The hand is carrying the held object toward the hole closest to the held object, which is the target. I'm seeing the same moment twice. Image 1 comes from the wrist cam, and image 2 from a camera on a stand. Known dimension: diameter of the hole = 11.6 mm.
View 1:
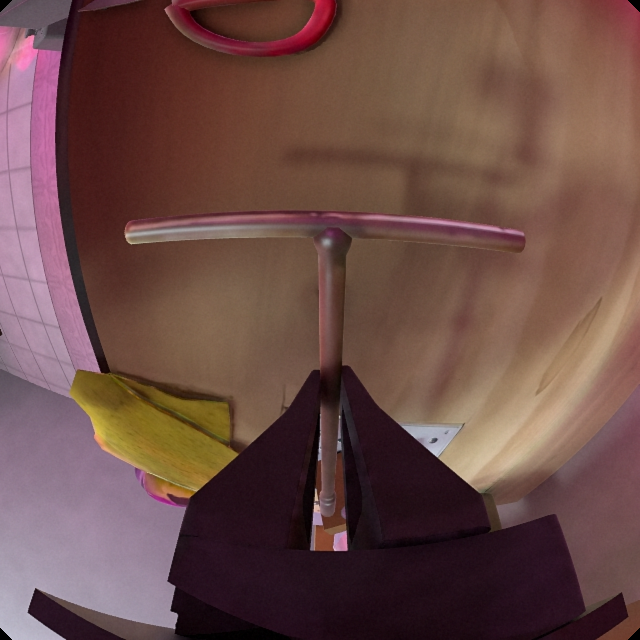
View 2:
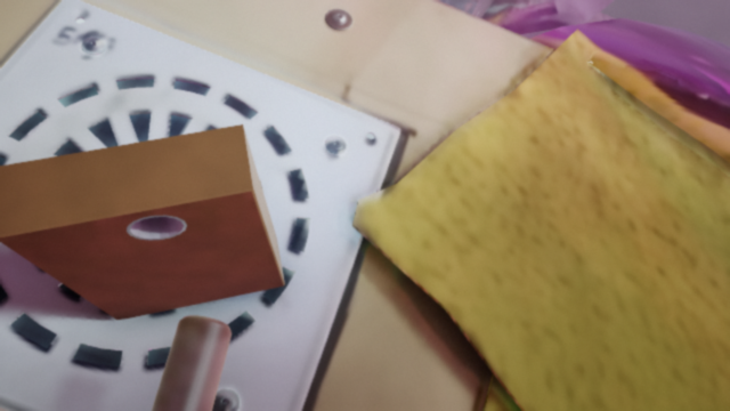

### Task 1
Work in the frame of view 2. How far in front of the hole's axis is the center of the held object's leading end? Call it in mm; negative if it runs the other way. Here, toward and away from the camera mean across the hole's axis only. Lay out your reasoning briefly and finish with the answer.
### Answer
View 2: leading end at (206, 323), hole at (157, 228)
View 1: leading end at (327, 510), hole at (348, 512)
Let g be the gap along the axis, d the offset away from view 2's camera, and s the offset to the right in view 2
s ≈ 8.5 mm
In view 2 it looks 20.8 mm out along the axis: 0.9 g + 0.43 d - 0.01 s = 20.8
In view 1 it looks -10.8 mm across the axis (right is positive): 0.66 d - 0.75 s = -10.8
Solving: g = 26.4 mm, d = -6.7 mm
So: 6.7
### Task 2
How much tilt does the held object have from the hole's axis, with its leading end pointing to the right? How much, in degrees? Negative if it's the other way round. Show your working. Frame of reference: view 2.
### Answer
Leading end at (206, 323)
10 mm back along its center line: (193, 371)
If it were straight, that would be at (211, 371)
The difference has a component of 18.7 px to the left
At about 5.21 px/mm, that's 18.7 / 5.21 = 3.6 mm
Its back end leans asin(3.6 / 10) = 21° that way, so its leading end points to the right
So: 21
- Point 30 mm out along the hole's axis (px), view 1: (336, 500)
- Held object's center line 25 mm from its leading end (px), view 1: (327, 499)
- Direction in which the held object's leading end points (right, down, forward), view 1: [0.01, 0.82, 0.58]
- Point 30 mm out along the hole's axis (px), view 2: (167, 355)
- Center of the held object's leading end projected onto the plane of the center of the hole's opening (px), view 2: (194, 212)
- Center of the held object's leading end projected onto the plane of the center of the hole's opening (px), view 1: (338, 520)
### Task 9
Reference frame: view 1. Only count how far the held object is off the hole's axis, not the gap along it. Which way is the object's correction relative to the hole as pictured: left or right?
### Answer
Right
